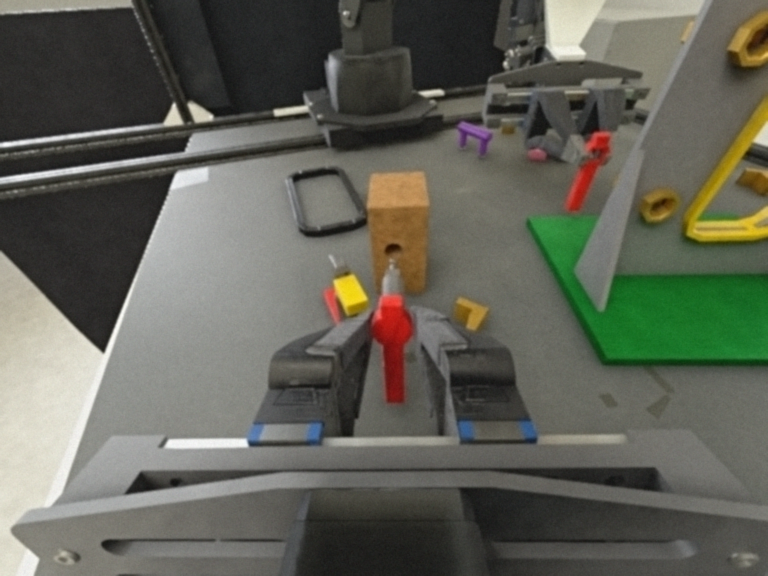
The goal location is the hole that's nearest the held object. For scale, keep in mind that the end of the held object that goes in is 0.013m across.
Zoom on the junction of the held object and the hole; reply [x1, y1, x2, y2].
[340, 230, 460, 350]
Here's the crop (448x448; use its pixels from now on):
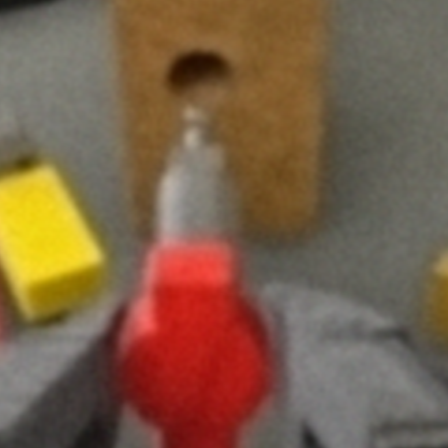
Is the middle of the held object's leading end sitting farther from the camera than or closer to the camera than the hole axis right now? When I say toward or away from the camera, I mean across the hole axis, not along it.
closer
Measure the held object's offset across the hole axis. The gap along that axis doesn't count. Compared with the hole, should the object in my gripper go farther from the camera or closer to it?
It should go farther from the camera.
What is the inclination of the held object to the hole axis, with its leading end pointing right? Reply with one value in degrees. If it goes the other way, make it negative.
0
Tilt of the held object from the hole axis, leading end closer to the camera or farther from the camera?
farther
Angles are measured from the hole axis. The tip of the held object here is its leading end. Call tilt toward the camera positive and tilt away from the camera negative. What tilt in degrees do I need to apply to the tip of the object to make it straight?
+12°
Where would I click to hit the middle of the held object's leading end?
(198, 126)
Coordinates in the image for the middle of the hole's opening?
(200, 79)
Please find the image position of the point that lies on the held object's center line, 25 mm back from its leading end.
(197, 194)
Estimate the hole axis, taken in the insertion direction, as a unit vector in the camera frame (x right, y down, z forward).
[0.02, -0.69, 0.73]
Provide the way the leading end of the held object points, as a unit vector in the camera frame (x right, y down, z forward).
[0.03, -0.52, 0.85]
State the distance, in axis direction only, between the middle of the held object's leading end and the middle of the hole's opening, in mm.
17
